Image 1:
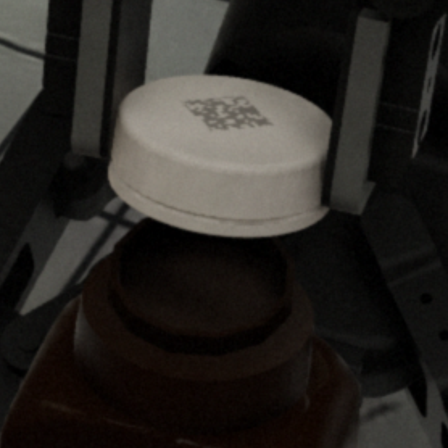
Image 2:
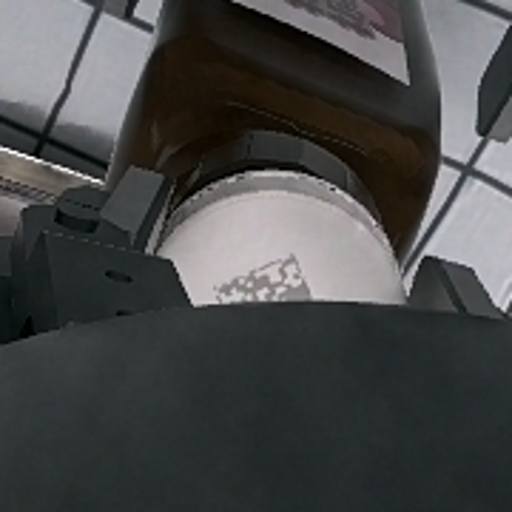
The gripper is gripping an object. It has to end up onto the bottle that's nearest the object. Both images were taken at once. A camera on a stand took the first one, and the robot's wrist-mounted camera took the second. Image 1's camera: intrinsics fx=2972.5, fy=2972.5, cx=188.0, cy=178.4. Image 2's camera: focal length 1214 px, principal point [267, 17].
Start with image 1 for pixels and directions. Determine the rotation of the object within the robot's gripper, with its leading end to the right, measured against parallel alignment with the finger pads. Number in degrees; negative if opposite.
0
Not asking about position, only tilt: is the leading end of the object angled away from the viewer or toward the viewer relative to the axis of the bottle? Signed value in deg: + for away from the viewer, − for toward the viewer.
-17
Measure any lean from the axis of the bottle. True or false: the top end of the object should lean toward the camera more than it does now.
True
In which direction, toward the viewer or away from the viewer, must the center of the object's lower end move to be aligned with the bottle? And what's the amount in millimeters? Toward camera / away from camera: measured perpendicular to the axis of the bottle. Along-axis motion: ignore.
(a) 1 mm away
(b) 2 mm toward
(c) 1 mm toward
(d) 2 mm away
b
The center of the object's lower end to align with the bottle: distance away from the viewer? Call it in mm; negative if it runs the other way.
-2
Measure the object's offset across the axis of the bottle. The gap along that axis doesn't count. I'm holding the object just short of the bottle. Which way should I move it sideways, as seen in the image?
Left.
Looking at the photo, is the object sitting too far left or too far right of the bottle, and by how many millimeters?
Too far right, 2 mm
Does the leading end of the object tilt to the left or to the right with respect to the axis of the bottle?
left
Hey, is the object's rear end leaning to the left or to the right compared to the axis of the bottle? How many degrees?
4 degrees right
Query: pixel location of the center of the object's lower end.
[219, 186]
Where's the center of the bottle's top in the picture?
[202, 270]
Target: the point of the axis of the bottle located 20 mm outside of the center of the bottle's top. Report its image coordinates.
[208, 186]
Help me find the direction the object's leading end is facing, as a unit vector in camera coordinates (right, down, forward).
[-0.12, 0.90, 0.43]
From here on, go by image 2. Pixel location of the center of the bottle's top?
[265, 248]
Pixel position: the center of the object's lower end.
[271, 299]
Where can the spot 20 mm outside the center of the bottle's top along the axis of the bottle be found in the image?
[256, 317]
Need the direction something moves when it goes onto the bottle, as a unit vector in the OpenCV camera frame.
[0.07, -0.33, 0.94]
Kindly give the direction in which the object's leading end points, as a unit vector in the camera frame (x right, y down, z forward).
[-0.01, -0.04, 1.00]
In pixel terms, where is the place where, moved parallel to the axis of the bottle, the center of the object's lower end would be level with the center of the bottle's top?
[278, 238]
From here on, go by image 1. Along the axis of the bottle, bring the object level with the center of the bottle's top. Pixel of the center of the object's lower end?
[214, 262]
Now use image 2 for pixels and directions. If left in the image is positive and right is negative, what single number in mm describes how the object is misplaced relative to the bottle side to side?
-2 mm
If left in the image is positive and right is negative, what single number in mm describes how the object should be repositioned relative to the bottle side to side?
+2 mm
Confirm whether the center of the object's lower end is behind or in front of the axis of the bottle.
in front
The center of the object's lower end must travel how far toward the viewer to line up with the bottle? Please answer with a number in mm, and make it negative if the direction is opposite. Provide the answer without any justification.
-2
